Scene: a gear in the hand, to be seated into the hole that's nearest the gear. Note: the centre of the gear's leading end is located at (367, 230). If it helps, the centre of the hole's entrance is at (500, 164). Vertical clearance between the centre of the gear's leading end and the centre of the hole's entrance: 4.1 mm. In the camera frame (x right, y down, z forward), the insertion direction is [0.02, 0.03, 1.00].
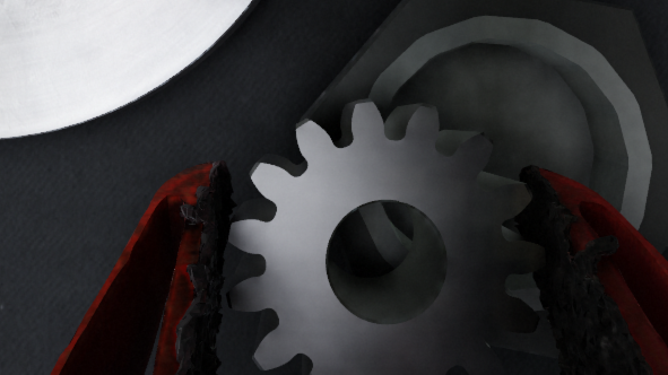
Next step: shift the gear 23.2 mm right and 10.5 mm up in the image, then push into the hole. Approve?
No. Tilt the gear's back end 4° down in the image, pivoting on its leading end. Then make that move, and slide it straight in.
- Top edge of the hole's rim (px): (499, 37)
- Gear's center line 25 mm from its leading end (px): (386, 261)
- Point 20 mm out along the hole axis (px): (536, 183)
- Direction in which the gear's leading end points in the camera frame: [-0.01, 0.10, 0.99]
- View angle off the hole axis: 16°
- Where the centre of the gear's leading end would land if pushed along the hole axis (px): (366, 225)
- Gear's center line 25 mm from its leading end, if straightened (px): (380, 275)
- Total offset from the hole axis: 25.4 mm
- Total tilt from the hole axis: 5°
